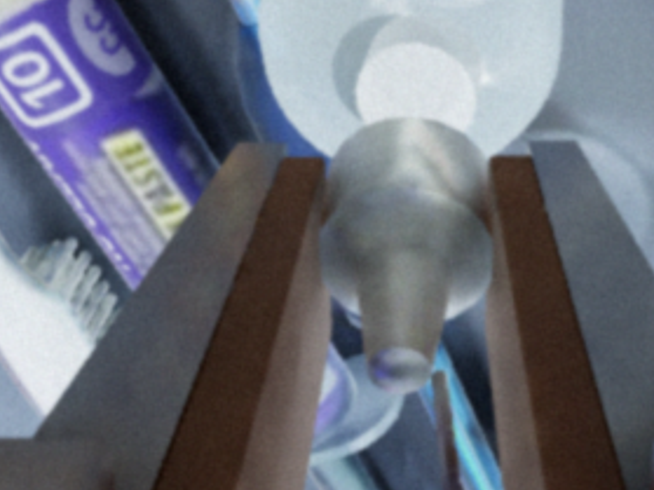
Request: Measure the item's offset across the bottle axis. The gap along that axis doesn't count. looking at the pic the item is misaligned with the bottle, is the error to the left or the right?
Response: to the right
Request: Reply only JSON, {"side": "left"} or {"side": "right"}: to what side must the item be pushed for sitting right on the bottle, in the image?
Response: {"side": "left"}
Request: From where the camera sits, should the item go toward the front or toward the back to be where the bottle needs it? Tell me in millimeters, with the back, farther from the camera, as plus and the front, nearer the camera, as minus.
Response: -4.9 mm
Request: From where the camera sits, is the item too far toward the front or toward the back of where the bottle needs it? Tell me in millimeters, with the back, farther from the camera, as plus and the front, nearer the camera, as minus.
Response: +4.9 mm
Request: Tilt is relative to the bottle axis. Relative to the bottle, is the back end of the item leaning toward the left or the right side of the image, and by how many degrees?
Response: Toward the right side, 5.8 degrees
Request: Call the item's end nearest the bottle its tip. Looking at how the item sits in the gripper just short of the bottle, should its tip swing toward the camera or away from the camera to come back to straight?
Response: Its tip should swing 3.1° away from the camera.
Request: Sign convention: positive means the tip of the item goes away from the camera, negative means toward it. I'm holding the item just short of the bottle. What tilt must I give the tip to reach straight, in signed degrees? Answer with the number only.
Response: 3.1
